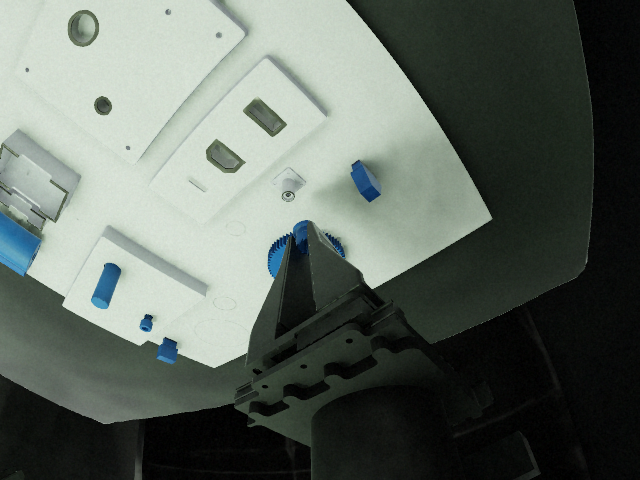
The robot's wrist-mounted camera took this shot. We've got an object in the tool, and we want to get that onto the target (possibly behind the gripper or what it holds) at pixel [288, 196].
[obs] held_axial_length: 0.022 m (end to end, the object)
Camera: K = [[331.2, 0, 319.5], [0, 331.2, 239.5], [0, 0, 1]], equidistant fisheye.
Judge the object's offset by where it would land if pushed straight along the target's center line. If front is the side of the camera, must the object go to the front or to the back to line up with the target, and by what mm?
To the front, 9.8 mm.

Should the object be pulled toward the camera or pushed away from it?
pulled

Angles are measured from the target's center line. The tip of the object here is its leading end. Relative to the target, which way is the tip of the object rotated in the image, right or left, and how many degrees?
Left, 7 degrees

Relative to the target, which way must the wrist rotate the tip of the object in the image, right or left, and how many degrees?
Right, 7 degrees

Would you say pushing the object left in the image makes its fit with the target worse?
No

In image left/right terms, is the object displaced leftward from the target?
No

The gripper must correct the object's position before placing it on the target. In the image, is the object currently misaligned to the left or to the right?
To the right
